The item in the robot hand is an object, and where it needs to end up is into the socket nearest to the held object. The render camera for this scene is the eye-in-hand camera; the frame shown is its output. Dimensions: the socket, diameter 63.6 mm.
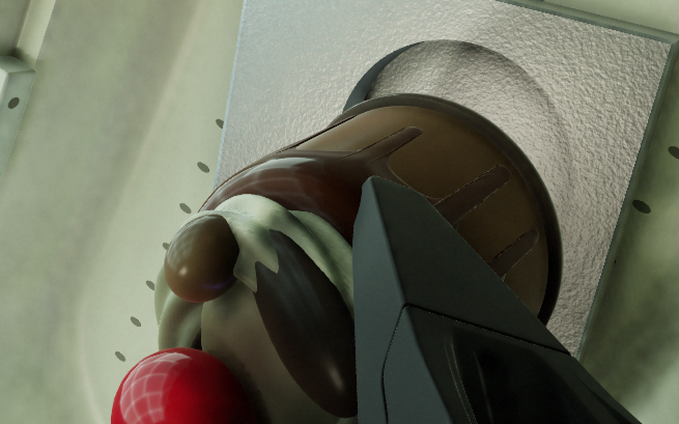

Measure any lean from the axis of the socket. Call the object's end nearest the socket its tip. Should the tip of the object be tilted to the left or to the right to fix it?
The tip should be tilted to the left.
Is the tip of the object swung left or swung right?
It's swung right.
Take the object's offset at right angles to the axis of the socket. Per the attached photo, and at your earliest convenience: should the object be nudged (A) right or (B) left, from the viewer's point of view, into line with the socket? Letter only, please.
B
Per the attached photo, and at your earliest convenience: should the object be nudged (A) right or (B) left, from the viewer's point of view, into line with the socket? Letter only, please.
B
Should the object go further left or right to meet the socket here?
left
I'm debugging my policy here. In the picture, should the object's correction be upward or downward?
Upward
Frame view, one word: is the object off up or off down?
down
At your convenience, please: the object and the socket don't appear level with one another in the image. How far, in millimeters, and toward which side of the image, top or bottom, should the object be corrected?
Toward the top, 7.1 mm
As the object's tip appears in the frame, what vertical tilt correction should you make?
Tip tilted down
